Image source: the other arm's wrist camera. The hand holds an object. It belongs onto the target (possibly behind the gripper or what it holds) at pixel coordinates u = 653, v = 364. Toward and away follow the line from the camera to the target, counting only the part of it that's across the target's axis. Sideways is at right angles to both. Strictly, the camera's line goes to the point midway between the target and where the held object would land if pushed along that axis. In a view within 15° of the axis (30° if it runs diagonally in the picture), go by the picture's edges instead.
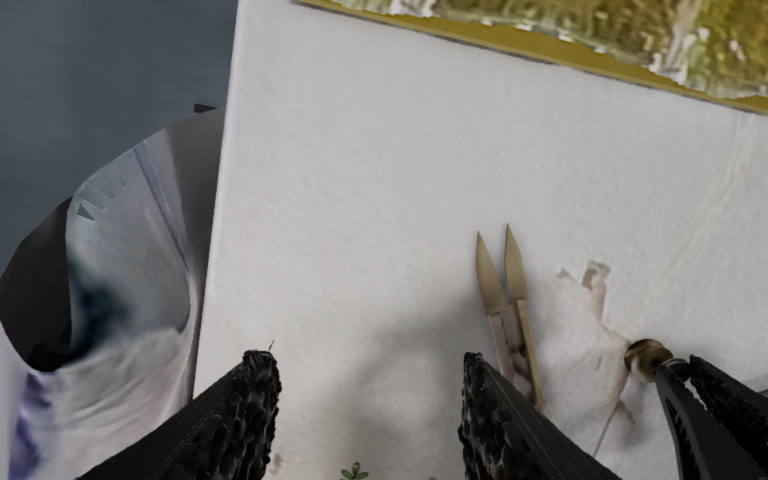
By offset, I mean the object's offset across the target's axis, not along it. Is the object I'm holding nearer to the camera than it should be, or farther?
It's farther than it should be.

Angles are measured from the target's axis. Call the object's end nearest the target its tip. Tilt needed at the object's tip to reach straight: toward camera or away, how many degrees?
Away, 8.7°

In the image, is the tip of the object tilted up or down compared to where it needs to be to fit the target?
up

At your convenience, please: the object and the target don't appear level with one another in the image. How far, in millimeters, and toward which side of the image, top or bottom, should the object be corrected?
Toward the bottom, 5.5 mm

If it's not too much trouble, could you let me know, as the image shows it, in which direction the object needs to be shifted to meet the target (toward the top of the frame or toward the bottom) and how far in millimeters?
Toward the bottom of the frame, 5.5 mm
